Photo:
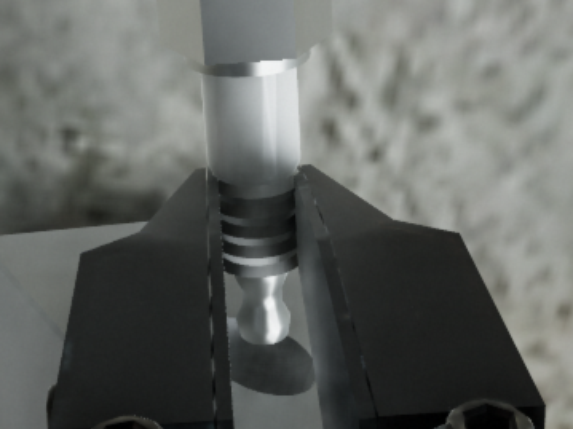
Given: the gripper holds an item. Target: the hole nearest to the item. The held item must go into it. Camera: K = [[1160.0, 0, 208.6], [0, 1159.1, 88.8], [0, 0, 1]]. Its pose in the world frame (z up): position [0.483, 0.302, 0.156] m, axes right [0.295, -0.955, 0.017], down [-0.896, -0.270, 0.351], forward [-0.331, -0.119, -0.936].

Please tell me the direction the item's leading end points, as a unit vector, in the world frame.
[-0.93, -0.36, 0.02]
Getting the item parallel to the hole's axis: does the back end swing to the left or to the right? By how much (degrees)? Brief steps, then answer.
Leading end at (264, 331)
30 mm back along its center line: (249, 91)
If it were straight, that would be at (349, 103)
The difference has a component of 97.6 px to the left
At about 9.22 px/mm, that's 97.6 / 9.22 = 10.6 mm
Its back end leans asin(10.6 / 30) = 21° that way, so its leading end points to the right
Answer: 21 degrees right
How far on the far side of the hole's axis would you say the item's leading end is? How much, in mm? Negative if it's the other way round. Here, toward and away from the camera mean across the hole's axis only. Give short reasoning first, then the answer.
Leading end at (264, 331), hole at (257, 355)
Gap along the axis ≈ 3.6 mm
Pushed straight in, it lands at (254, 357)
Its miss has a component of 3.1 px nearer to the camera
Scale that way ≈ 4.4 px/mm
Offset = 3.1 / 4.4 = 0.7 mm
Answer: -0.7
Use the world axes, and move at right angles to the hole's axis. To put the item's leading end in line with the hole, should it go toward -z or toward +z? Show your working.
Move to the right ≈ 0.3 mm, along [0.00, -0.97, 0.25]
Move further from the camera ≈ 0.7 mm, along [0.00, -0.25, -0.97]
z: 0.3 × 0.25 + 0.7 × -0.97 = -0.6 mm
Answer: -z
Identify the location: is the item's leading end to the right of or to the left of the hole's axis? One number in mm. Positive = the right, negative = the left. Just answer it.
-0.3
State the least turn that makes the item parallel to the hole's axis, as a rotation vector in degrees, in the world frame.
[0, -1, -21]
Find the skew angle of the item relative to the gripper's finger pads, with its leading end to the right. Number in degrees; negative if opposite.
1
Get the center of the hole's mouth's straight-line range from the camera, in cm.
14.2 cm
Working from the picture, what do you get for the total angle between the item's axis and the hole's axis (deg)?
21
